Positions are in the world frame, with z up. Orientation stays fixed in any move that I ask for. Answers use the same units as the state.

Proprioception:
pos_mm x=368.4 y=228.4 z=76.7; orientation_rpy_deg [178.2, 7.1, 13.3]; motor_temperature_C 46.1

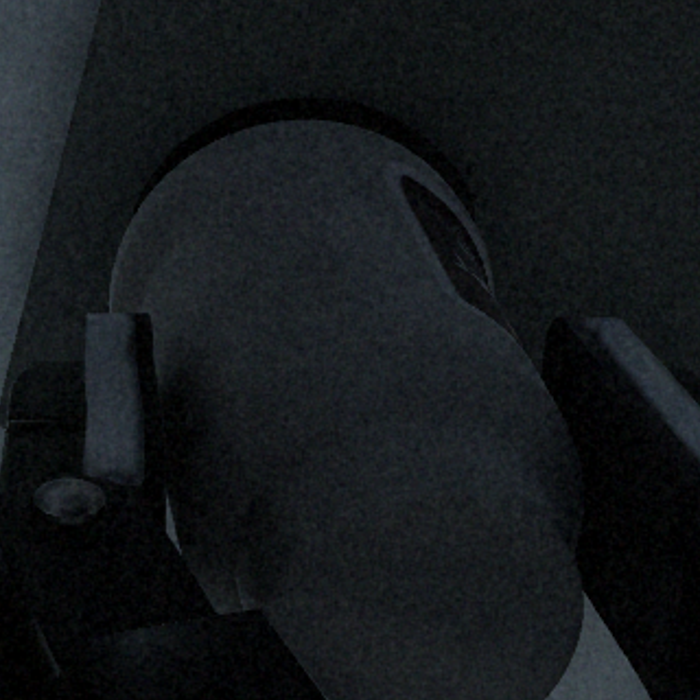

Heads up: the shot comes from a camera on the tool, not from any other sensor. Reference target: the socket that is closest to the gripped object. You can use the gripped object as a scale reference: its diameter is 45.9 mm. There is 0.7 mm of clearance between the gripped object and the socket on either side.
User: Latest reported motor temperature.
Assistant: 46.1 C
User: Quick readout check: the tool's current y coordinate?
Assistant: 228.4
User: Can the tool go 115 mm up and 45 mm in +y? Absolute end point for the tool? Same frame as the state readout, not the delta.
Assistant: x=368.4 y=273.4 z=191.7
